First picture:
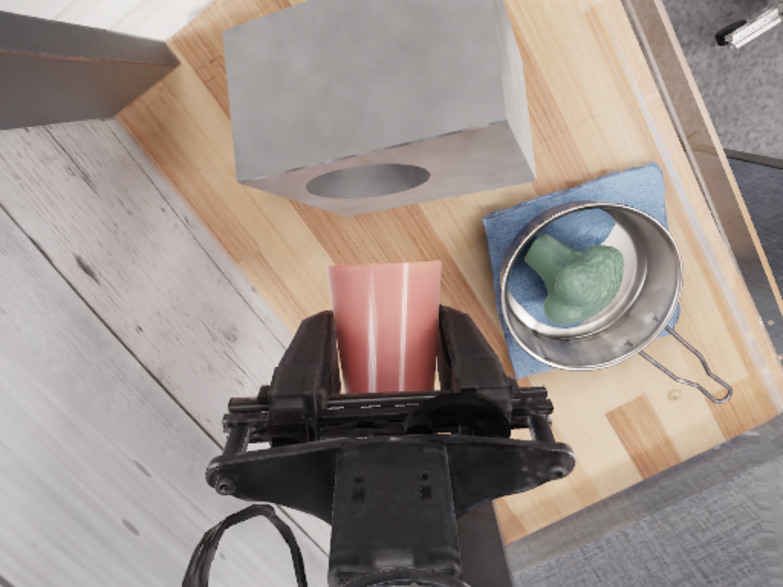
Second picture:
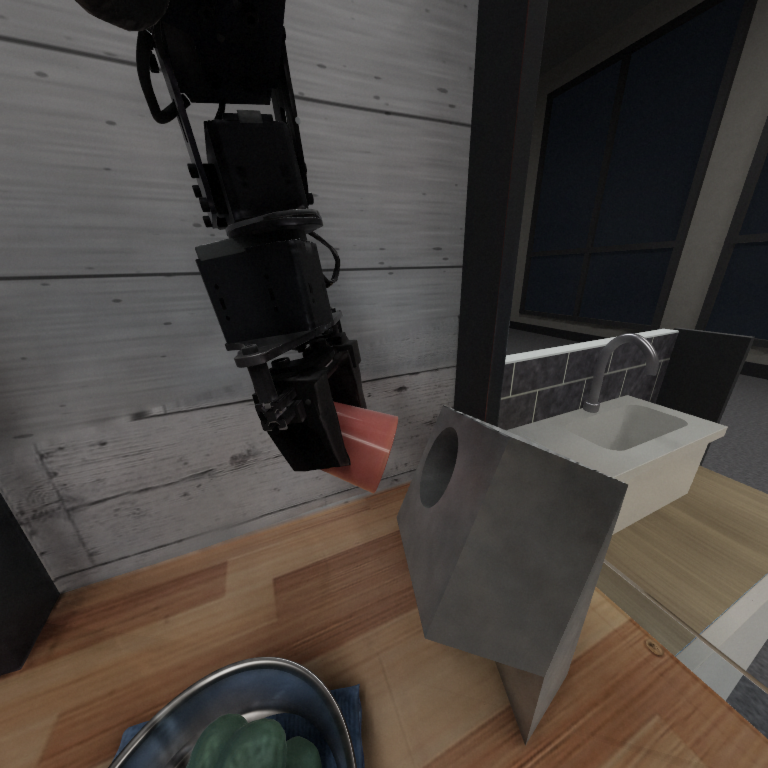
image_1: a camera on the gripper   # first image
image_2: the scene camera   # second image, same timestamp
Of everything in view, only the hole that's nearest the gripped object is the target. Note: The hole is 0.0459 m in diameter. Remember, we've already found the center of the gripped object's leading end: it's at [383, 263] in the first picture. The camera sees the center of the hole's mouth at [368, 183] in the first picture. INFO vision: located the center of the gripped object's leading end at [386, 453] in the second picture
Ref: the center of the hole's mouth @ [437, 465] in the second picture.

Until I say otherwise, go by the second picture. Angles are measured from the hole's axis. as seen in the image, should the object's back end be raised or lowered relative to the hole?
it should be raised.
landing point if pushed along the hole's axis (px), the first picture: [375, 184]
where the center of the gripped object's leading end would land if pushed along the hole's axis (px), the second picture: [435, 472]
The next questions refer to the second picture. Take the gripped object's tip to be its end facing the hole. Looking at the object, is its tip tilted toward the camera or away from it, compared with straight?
toward
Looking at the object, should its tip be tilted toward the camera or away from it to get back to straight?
away
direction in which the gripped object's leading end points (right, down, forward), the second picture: [0.95, 0.32, 0.00]
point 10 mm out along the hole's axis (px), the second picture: [421, 459]
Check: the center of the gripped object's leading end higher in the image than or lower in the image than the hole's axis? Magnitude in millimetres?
lower, 4.0 mm
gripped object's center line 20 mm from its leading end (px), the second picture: [351, 442]
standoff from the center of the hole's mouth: 29.7 mm
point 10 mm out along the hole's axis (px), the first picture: [371, 209]
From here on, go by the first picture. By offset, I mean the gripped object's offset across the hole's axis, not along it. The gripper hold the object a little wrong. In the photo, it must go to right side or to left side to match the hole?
Left side
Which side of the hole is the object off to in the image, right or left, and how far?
Right, 2.5 mm
